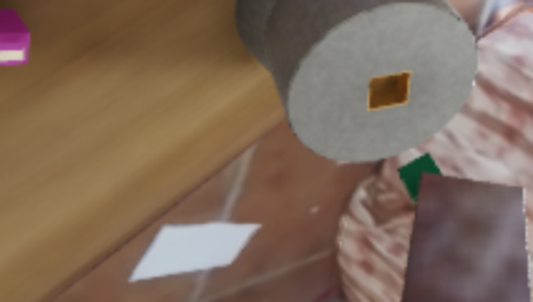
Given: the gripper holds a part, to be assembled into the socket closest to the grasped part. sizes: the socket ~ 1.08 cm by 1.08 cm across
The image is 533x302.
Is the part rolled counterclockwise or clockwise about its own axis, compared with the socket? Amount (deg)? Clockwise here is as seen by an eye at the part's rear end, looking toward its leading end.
Unclear from this view: probably between 4° counterclockwise and 34° counterclockwise. I'd look again from closer, or from another side.
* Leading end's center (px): (416, 170)
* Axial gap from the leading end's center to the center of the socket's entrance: 32 mm
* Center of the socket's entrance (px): (389, 91)
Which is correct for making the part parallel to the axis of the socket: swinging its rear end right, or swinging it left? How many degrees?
Hard to tell from this view: probably between 22° left and 7° right. I'd look again from closer, or from another side.
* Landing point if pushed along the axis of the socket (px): (369, 81)
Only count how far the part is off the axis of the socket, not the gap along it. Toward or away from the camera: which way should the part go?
Away from the camera
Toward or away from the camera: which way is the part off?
Toward the camera
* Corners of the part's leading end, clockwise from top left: (396, 169), (428, 152), (435, 172), (404, 188)
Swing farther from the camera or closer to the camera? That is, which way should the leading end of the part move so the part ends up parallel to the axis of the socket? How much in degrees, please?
Hard to tell from this view: probably between 13° closer and 15° farther. A closer look or another angle would help.
